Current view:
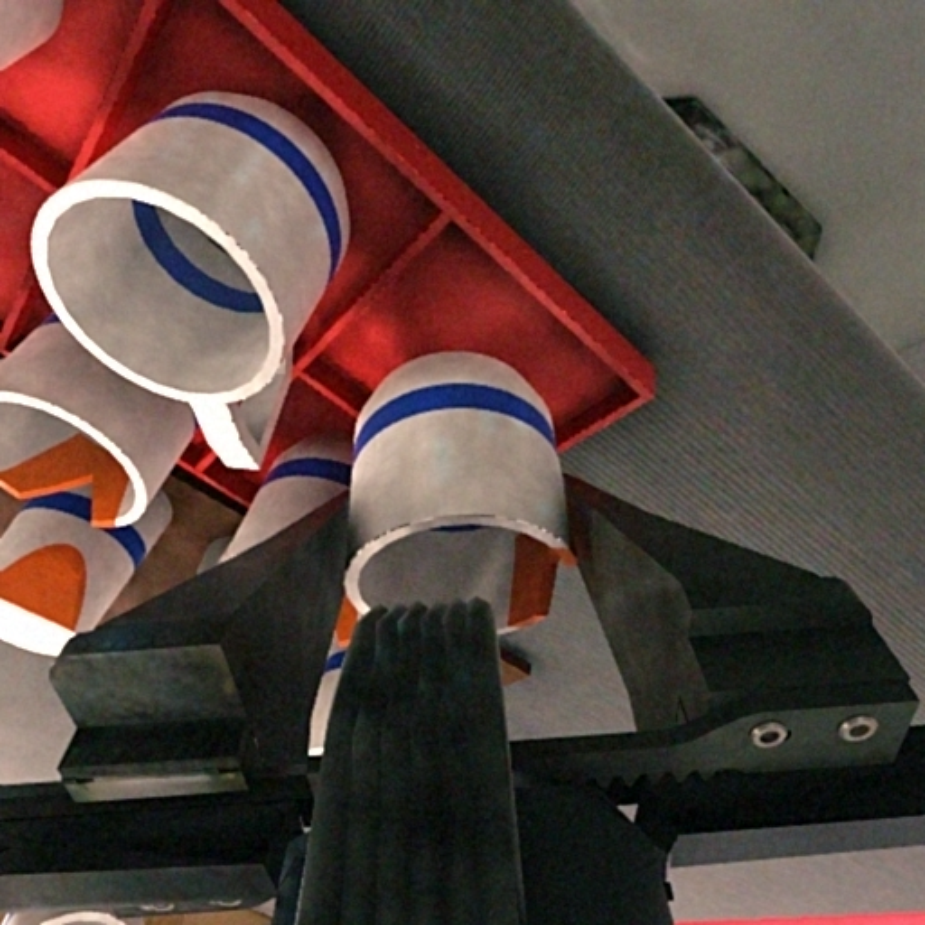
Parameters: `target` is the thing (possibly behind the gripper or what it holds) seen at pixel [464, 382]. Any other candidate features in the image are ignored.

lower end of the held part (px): x=453, y=414
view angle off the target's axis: 40.8°
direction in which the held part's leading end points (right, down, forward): [-0.05, -0.75, 0.66]

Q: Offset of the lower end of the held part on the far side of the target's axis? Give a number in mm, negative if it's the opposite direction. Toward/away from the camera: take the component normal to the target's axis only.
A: +1

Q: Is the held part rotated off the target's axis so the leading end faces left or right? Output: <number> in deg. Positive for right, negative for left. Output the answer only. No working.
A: -13.7

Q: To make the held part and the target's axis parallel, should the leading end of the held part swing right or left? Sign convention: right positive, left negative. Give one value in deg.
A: +13.7
